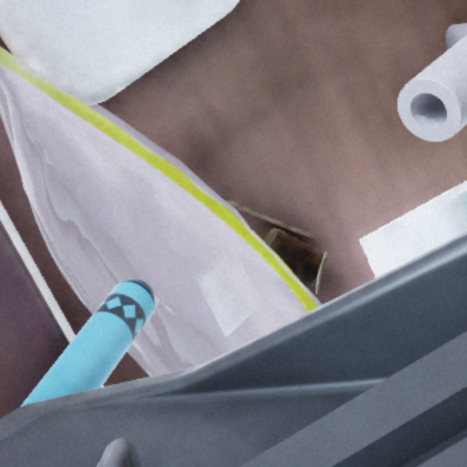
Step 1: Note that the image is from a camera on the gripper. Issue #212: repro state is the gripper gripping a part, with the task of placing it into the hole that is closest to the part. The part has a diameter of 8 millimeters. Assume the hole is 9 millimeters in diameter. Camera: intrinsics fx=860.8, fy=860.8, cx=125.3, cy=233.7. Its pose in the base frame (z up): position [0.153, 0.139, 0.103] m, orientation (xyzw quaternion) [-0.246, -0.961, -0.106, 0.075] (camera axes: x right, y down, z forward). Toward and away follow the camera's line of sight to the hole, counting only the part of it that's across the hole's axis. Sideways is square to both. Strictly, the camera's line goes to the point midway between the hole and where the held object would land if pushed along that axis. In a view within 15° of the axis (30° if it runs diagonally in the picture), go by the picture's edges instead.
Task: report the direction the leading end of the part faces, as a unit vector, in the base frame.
[-0.70, -0.08, -0.71]

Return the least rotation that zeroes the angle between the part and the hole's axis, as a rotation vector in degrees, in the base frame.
[2, 18, -4]

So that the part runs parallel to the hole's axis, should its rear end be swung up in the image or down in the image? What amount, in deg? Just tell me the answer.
11° up

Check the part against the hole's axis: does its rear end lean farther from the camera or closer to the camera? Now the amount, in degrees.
15° closer

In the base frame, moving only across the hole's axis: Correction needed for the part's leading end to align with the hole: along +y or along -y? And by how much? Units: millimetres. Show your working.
Move down in the image ≈ 9.1 mm, along [-0.17, 0.92, 0.34]
Move farther from the camera ≈ 1.1 mm, along [0.42, 0.38, -0.82]
y: 9.1 × 0.92 + 1.1 × 0.38 = 8.8 mm
=> 8.8 mm +y

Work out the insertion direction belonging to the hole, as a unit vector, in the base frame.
[-0.89, 0.00, -0.45]
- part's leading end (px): [140, 290]
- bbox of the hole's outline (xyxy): [410, 93, 446, 128]
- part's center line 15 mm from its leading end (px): [100, 344]
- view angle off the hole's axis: 39°
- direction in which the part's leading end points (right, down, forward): [0.44, -0.53, 0.73]
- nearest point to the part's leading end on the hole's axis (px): [171, 333]
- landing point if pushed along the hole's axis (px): [404, 78]
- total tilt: 19°
